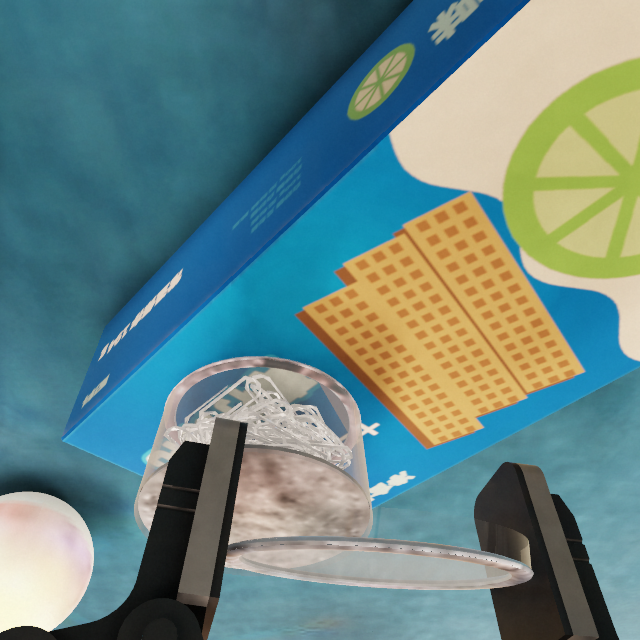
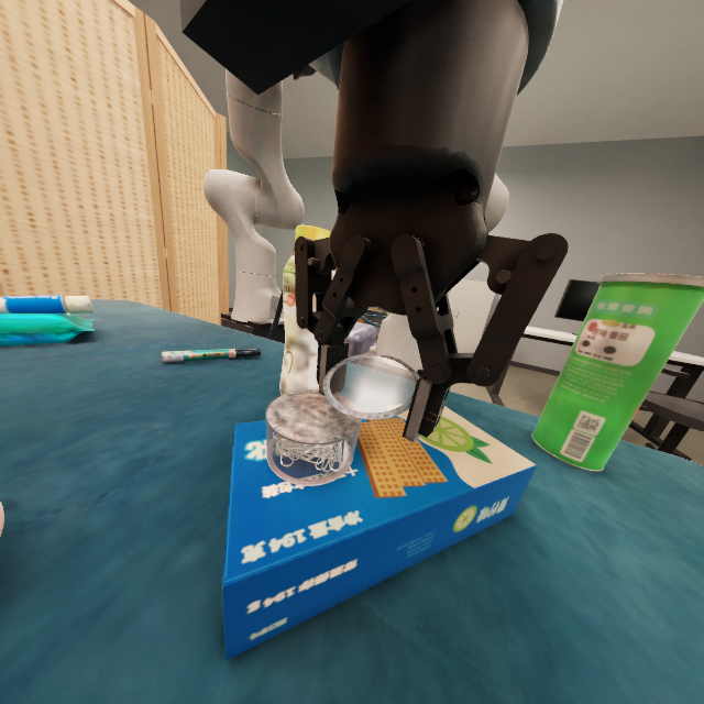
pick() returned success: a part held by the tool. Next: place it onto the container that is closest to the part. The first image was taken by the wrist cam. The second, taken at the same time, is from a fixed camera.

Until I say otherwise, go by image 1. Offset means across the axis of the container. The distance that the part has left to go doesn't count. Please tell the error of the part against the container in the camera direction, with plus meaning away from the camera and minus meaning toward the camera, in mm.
-21.4 mm
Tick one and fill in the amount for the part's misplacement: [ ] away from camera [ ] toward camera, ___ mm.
Toward camera, 21.4 mm
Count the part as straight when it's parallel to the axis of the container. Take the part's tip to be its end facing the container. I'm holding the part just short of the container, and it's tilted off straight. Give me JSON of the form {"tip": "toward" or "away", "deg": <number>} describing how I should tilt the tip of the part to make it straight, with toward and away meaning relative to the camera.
{"tip": "away", "deg": 19}
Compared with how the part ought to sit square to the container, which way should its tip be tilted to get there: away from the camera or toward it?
Away from the camera
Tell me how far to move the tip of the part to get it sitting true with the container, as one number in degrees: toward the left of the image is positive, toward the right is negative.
4°
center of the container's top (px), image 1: [255, 517]
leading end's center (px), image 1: [373, 538]
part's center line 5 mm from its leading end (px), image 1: [372, 564]
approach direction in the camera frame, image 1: [0.00, -0.67, 0.74]
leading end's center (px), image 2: [371, 387]
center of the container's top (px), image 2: [315, 411]
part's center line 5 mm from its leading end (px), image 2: [371, 381]
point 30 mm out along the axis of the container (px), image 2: [320, 366]
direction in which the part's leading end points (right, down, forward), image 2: [0.06, 0.84, 0.54]
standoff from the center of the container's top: 16.8 mm
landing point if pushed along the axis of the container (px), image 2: [367, 410]
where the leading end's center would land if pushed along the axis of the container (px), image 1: [367, 468]
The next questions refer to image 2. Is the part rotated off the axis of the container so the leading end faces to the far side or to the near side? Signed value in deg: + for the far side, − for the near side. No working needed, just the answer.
17
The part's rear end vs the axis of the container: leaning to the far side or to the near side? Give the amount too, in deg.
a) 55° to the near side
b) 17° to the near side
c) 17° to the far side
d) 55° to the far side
b
